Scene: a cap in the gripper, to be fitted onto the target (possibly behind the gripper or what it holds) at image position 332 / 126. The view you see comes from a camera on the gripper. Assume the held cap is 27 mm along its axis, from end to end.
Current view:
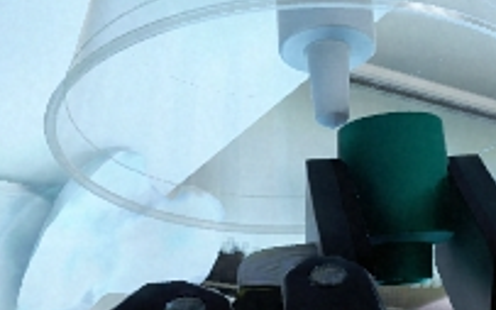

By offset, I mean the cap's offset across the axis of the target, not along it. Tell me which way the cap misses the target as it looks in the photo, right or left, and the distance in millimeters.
Right, 9.8 millimeters
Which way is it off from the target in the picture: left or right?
Right
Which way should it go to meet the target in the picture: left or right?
Left
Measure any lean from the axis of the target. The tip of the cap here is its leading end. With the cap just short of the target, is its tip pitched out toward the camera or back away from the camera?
Out toward the camera
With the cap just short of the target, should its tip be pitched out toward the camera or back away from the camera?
Back away from the camera
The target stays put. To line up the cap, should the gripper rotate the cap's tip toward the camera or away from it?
Rotate the tip 11° away from the camera.
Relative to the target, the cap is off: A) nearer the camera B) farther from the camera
A
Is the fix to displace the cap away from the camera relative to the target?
Yes
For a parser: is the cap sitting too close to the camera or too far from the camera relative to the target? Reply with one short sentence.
It is too close to the camera.
